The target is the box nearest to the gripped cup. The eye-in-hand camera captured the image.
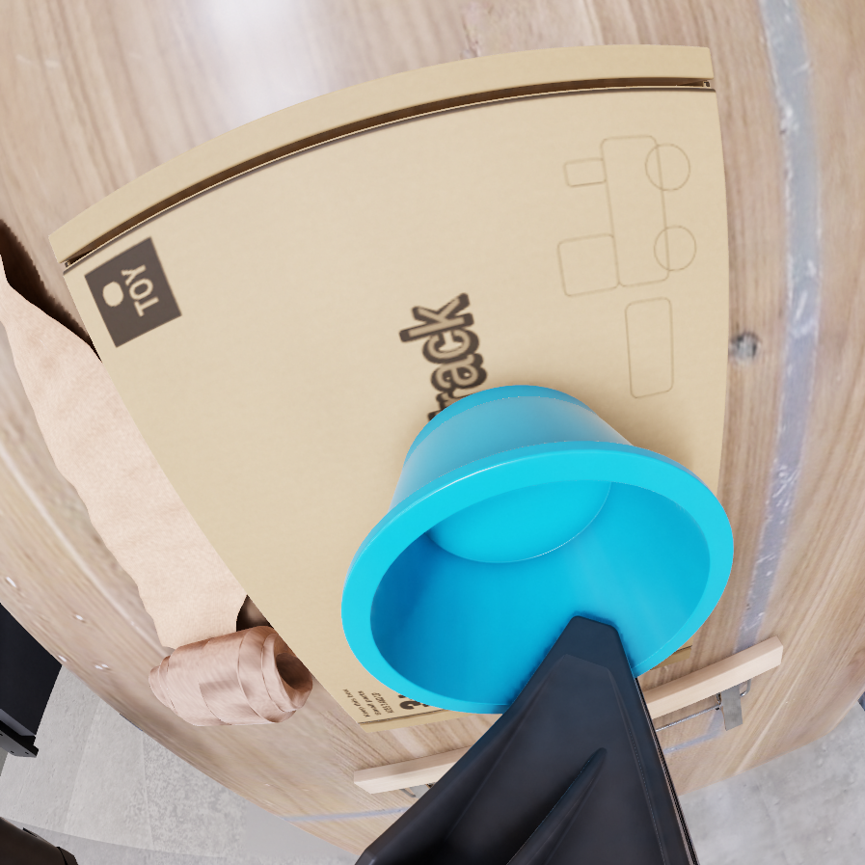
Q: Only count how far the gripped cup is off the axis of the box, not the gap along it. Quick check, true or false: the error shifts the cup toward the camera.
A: True
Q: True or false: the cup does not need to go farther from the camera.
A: False
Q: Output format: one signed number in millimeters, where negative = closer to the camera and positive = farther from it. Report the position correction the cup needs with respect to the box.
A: 10.6
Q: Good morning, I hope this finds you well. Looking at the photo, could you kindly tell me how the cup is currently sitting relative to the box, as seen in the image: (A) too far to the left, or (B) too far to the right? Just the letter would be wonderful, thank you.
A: B
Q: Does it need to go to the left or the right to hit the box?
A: left
